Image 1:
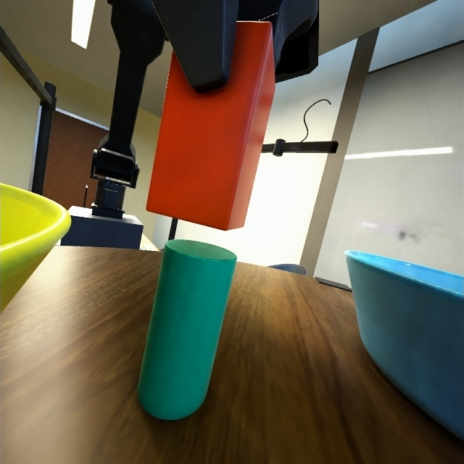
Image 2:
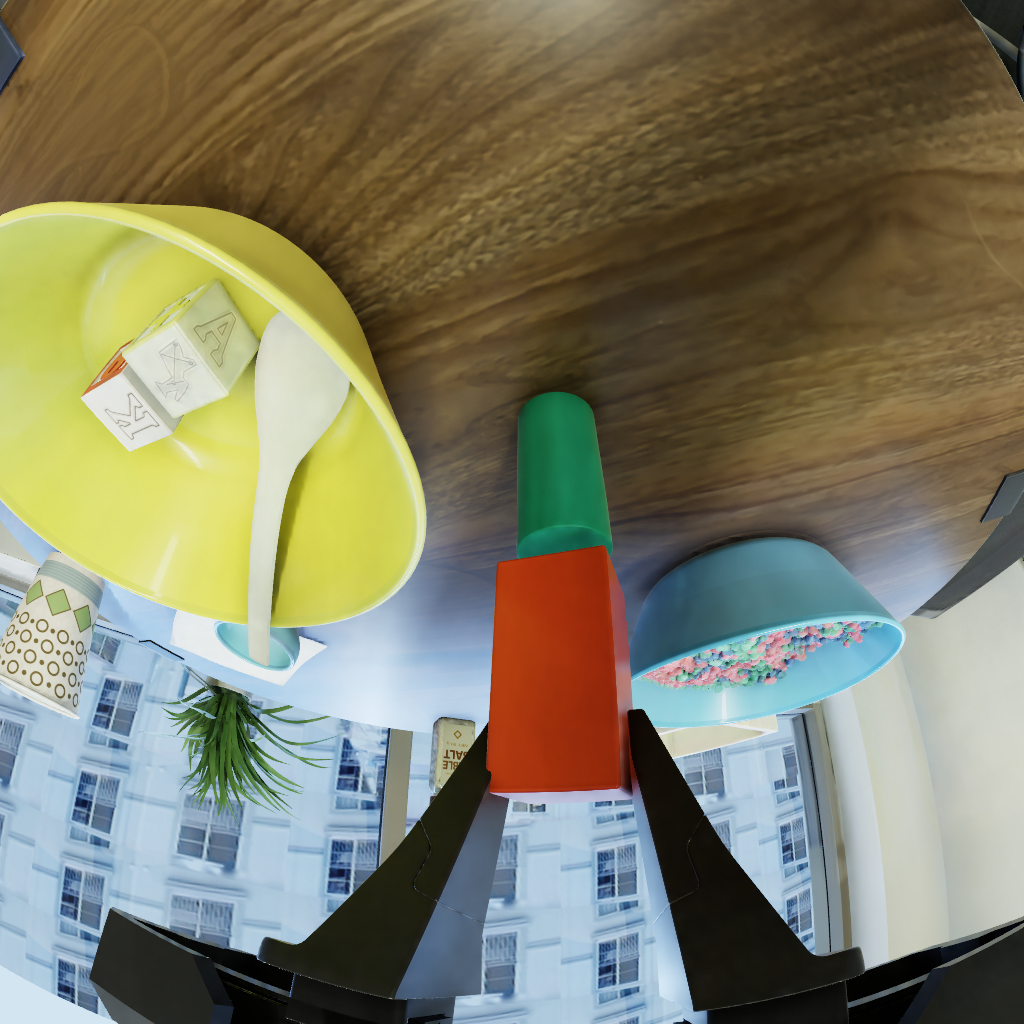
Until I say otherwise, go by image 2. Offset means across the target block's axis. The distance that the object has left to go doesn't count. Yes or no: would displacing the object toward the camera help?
No

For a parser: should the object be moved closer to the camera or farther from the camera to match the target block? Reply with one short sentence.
It should be moved farther from the camera.

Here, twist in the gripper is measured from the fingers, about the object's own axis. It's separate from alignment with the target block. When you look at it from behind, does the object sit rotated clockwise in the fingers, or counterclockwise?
counterclockwise

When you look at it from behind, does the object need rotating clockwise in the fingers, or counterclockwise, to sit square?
clockwise
